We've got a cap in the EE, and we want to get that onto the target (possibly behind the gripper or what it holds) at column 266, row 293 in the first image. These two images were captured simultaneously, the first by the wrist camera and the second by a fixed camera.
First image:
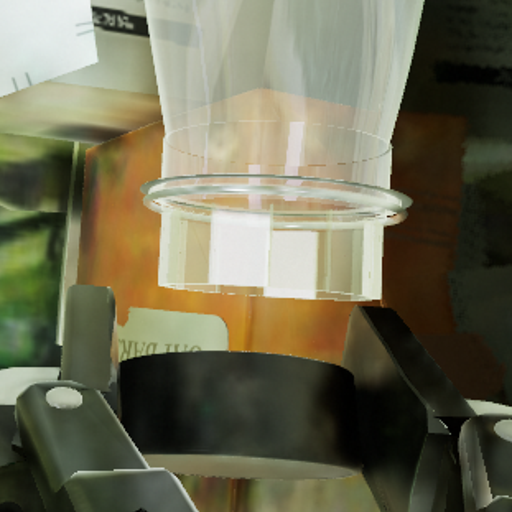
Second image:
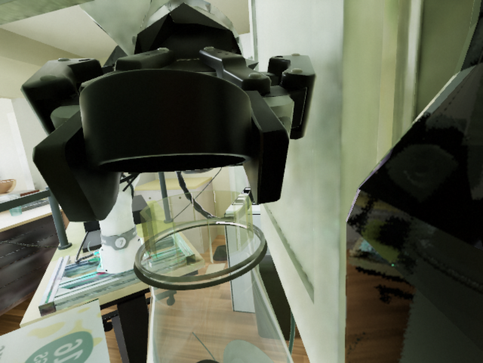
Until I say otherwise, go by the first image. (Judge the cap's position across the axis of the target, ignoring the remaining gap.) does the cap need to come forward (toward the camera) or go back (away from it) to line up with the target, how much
forward, 8.7 mm

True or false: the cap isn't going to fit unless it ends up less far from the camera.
True

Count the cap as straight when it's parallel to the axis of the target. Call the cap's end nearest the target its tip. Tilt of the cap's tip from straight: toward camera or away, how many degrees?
Away, 11.4°

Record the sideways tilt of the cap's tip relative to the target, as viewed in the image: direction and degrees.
Left, 4.4°

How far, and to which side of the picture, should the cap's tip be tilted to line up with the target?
4.4° to the right

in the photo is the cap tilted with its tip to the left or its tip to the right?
left

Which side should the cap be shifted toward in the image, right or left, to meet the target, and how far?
Right, 4.8 mm
